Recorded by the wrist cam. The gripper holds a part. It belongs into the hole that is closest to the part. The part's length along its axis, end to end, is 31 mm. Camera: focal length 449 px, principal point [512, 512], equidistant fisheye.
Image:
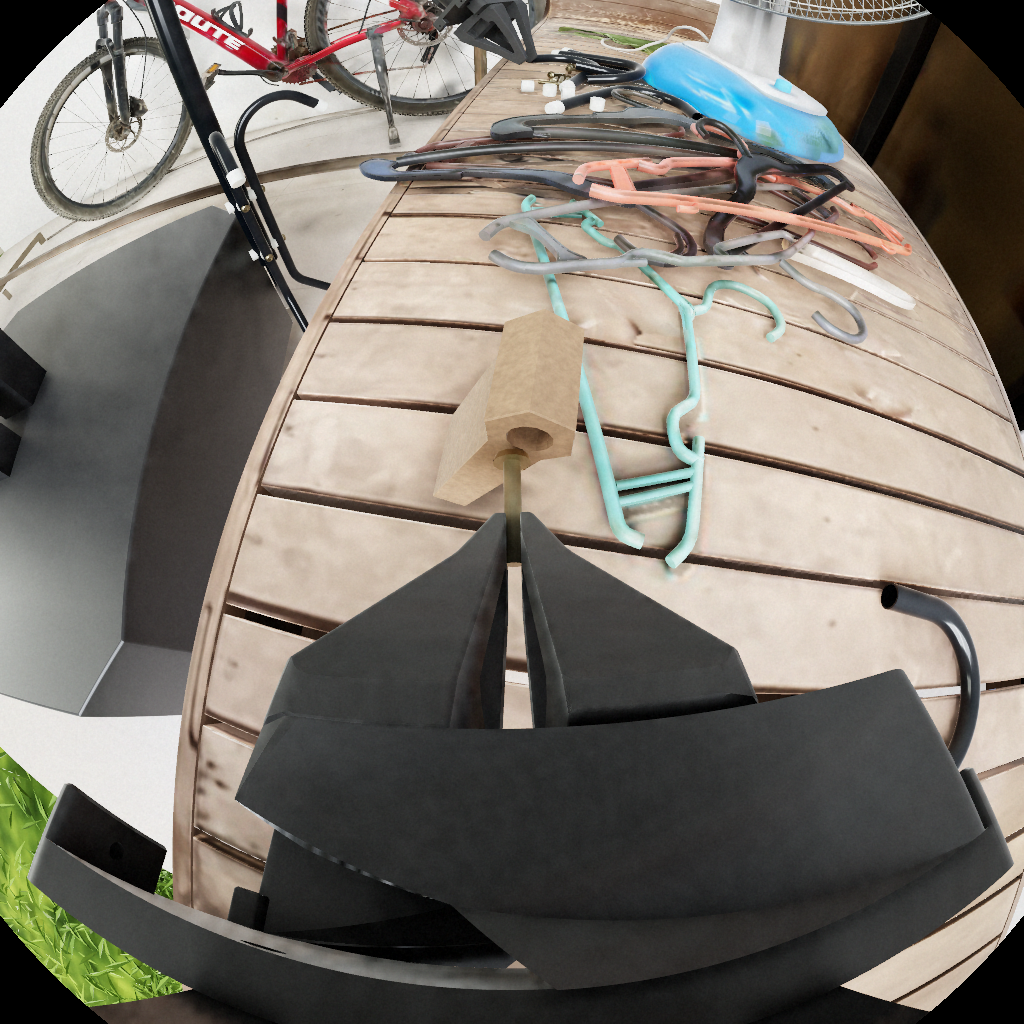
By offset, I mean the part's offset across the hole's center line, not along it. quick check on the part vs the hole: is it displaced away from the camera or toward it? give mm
away from the camera, 8.1 mm

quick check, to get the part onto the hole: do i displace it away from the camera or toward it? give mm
toward the camera, 8.1 mm

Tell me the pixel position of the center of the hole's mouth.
[529, 439]

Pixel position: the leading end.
[511, 453]

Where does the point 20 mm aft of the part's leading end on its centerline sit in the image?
[513, 522]

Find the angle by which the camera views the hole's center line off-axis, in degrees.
61

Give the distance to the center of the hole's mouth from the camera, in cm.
11.6 cm

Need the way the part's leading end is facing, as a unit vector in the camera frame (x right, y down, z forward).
[-0.02, -0.93, 0.36]

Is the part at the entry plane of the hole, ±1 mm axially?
Yes

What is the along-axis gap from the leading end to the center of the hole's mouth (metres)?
0.0007

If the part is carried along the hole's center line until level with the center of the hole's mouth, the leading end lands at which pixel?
[512, 451]
